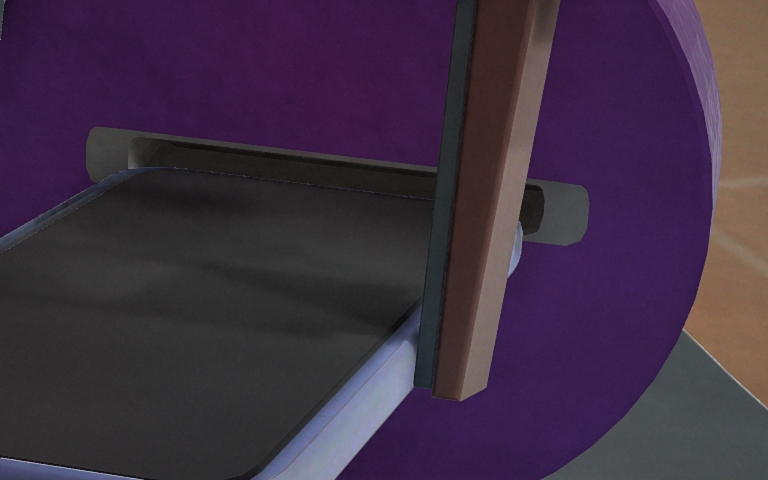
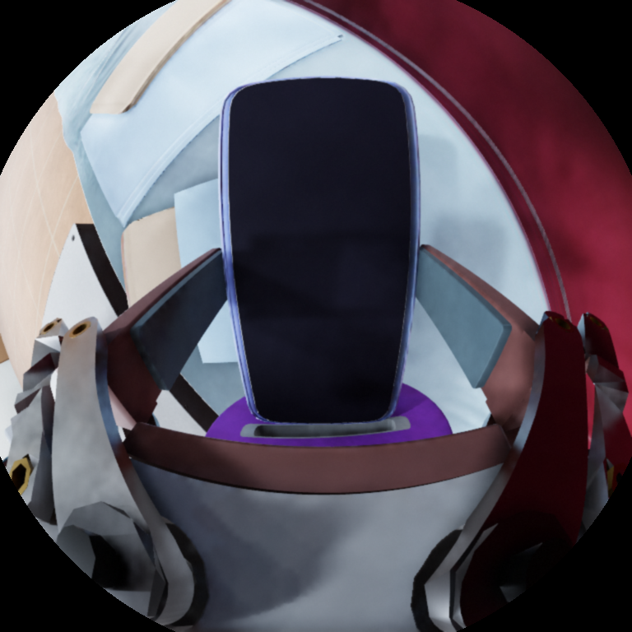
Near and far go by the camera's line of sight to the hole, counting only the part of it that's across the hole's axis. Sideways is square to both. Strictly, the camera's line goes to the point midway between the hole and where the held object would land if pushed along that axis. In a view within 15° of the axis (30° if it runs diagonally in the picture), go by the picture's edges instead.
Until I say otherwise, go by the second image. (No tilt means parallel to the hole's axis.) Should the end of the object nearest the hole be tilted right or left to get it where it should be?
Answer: right

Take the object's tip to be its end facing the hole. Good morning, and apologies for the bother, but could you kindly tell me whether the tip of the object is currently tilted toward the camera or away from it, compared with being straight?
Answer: Away

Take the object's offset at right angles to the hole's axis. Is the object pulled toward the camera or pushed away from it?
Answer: pushed

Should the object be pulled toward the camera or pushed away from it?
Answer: pulled
